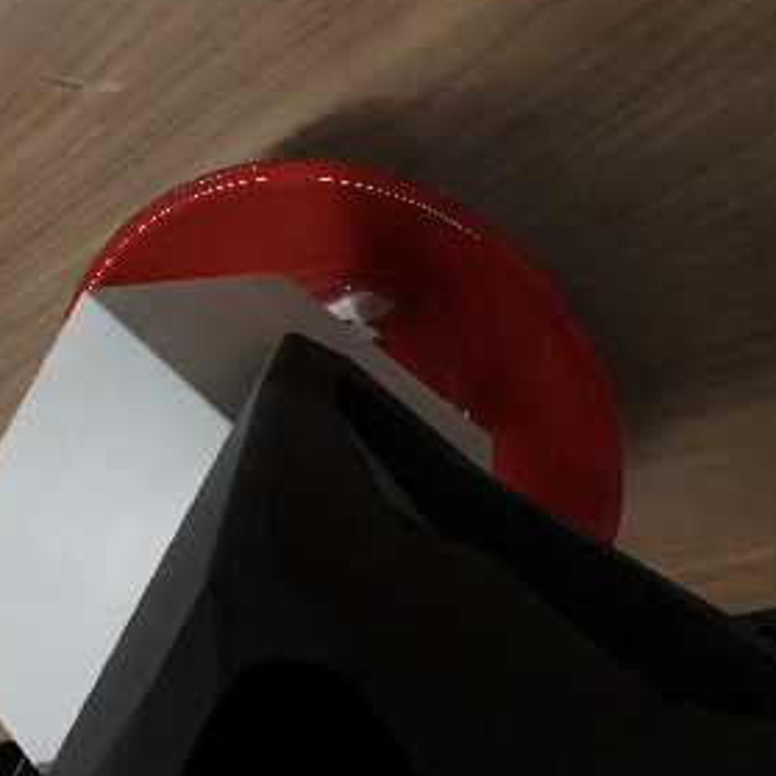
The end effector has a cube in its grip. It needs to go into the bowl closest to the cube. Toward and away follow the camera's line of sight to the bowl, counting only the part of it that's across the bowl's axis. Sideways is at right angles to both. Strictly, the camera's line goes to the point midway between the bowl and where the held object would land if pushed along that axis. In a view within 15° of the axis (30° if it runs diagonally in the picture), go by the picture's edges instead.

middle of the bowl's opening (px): (295, 462)
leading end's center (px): (308, 446)
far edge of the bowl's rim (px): (190, 629)
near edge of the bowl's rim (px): (442, 230)
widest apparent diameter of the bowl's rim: 555 px
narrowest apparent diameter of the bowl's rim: 469 px
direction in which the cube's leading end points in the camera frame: [0.32, -0.04, 0.95]
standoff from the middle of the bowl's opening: 7 mm
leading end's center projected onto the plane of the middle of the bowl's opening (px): (316, 433)

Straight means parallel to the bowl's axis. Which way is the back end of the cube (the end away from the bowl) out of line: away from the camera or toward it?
Toward it

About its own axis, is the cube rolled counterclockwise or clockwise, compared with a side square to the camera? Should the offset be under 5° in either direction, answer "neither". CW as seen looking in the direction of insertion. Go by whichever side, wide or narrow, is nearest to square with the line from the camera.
counterclockwise

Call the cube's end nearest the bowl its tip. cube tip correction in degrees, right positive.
-6

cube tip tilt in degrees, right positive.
6

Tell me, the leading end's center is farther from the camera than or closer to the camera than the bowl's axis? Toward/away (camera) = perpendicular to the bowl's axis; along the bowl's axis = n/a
closer
